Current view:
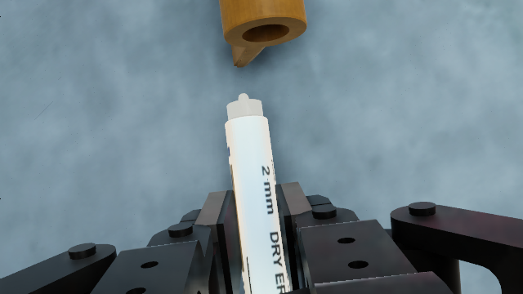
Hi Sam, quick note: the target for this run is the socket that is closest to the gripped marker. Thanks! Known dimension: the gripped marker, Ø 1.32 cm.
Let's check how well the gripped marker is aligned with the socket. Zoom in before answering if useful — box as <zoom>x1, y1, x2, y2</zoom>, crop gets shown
<zoom>140, 0, 400, 260</zoom>
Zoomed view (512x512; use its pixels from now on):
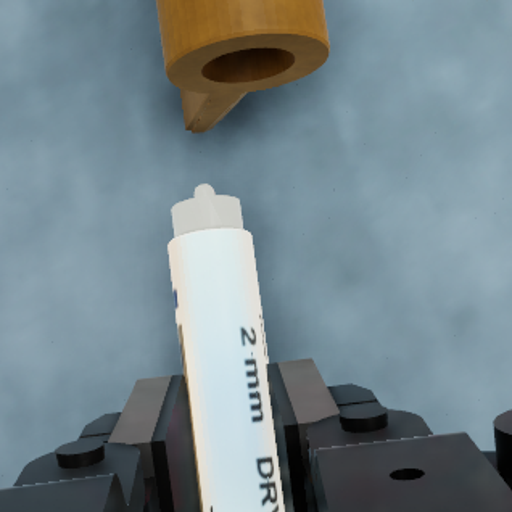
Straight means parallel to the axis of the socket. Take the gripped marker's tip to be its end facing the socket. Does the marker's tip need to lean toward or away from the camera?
It needs to lean toward the camera.
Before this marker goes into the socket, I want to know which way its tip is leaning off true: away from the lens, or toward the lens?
Away from the lens
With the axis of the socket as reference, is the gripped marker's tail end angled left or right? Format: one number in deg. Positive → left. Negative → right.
1
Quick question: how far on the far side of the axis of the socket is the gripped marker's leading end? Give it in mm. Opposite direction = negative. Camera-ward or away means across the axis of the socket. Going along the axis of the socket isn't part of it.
4.4
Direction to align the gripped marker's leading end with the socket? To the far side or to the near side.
near side
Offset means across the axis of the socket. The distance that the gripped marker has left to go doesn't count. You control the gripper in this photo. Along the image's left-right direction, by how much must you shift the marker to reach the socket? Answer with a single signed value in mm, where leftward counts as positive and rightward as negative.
-9.6 mm
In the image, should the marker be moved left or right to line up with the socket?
Right
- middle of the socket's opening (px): (248, 66)
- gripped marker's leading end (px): (203, 184)
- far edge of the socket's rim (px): (249, 81)
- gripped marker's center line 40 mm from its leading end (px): (234, 438)
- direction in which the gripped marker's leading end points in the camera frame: [-0.12, -0.98, 0.18]
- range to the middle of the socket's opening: 15.4 cm
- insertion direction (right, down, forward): [-0.14, -0.98, 0.12]
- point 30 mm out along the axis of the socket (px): (275, 255)
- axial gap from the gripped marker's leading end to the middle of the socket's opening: 16.4 mm
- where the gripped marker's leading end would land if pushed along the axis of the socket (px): (189, 84)
